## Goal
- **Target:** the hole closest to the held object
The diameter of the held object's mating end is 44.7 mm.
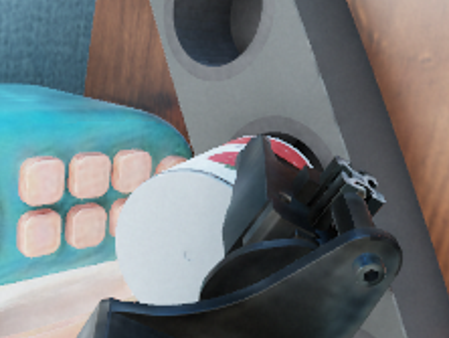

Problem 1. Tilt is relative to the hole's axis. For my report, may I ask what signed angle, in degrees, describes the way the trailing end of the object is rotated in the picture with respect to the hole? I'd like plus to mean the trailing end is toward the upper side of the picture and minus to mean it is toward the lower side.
-10°

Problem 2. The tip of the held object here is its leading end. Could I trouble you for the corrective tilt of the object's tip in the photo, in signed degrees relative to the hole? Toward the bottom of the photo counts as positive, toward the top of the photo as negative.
+10°

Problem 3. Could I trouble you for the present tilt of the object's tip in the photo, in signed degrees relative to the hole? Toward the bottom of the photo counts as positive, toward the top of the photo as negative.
-10°

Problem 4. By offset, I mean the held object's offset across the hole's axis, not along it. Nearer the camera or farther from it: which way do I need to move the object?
Farther from it.

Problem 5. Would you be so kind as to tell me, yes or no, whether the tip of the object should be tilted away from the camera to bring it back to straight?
No
